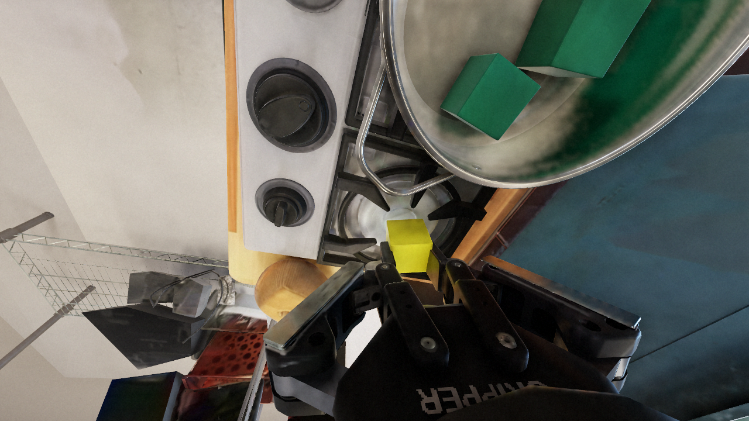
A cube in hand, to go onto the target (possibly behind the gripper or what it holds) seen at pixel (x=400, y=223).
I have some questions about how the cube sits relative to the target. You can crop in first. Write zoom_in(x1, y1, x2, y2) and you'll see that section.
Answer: zoom_in(330, 190, 440, 300)
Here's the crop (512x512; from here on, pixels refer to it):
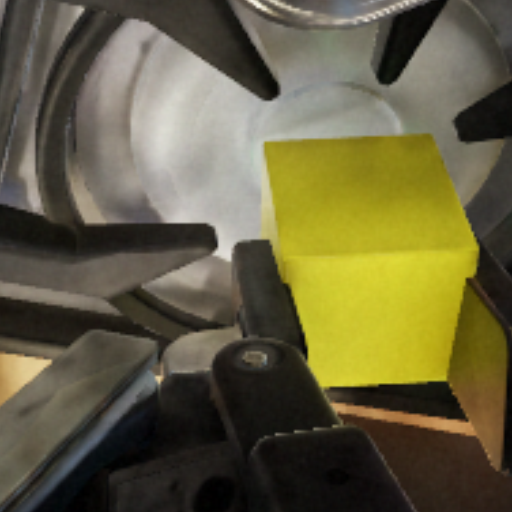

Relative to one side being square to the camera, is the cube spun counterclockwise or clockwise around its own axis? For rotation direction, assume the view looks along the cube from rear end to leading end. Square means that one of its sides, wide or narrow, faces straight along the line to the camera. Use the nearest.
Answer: clockwise

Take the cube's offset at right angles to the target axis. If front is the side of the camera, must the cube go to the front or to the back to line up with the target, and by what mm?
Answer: To the back, 7 mm.

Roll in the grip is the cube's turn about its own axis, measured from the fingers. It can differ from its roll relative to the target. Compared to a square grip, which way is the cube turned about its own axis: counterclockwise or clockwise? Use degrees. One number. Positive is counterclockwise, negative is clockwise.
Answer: 1

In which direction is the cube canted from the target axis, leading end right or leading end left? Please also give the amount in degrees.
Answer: 1° right

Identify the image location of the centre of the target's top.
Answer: [329, 155]

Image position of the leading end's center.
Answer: [342, 200]

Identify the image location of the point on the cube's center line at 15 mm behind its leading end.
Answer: [357, 260]

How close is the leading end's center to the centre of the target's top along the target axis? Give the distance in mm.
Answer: 22 mm

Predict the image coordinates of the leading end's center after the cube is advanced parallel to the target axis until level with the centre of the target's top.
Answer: [321, 128]
